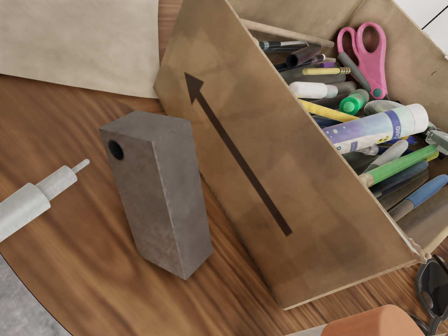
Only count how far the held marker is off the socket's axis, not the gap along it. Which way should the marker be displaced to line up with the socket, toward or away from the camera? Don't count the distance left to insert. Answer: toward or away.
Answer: toward

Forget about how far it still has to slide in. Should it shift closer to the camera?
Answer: Yes

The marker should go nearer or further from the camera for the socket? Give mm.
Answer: Nearer, 3.2 mm.

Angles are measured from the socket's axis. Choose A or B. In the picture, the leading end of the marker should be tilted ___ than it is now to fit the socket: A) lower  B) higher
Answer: A

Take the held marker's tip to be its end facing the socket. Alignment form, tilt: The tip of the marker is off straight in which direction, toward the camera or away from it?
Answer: The tip is off straight by 3° toward the camera.

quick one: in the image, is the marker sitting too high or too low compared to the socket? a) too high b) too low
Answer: a

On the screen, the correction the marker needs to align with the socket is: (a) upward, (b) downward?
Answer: (b) downward

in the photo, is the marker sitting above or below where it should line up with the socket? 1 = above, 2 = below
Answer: 1
